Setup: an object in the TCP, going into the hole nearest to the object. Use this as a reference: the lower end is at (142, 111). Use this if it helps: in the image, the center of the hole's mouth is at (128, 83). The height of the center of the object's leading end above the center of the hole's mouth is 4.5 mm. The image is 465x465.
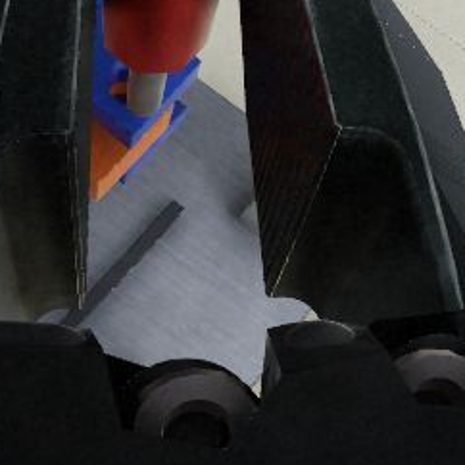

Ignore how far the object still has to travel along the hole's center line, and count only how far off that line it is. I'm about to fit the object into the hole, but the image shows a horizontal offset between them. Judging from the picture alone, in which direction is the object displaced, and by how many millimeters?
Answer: Right, 4 mm.
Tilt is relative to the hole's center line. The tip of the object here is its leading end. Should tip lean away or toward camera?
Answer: toward
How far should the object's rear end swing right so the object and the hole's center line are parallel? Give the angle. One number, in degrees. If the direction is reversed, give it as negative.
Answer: +1
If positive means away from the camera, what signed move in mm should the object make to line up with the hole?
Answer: +8 mm
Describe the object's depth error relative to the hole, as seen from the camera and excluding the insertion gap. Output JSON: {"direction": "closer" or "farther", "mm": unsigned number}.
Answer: {"direction": "closer", "mm": 8}
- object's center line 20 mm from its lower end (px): (148, 66)
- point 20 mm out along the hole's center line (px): (134, 33)
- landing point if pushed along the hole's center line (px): (140, 120)
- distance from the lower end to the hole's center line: 8 mm
